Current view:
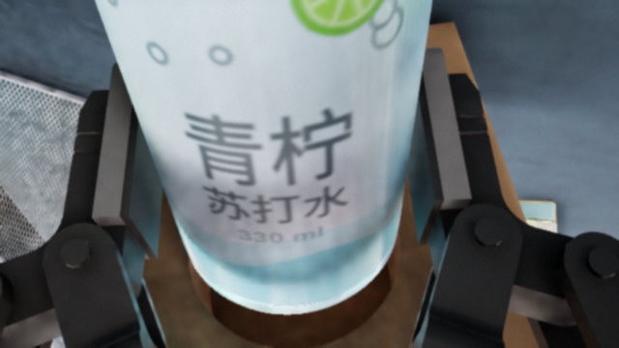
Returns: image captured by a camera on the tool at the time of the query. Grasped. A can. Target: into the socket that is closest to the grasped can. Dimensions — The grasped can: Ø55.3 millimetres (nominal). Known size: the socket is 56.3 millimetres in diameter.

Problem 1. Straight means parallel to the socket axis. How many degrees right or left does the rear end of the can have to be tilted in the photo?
1.6° left.
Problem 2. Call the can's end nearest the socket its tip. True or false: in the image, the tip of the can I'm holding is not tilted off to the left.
False
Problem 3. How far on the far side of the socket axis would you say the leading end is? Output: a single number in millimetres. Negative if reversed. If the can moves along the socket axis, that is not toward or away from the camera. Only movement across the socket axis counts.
4
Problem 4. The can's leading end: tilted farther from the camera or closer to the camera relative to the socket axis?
Closer
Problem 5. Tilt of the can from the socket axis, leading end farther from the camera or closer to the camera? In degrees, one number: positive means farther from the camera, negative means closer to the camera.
-8.3
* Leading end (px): [291, 220]
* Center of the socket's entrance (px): [293, 242]
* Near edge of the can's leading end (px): [306, 315]
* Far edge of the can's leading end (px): [279, 142]
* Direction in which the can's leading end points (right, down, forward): [0.03, 0.62, 0.78]
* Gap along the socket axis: 6 mm
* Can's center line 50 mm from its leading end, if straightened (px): [274, 106]
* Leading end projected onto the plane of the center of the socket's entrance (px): [292, 229]
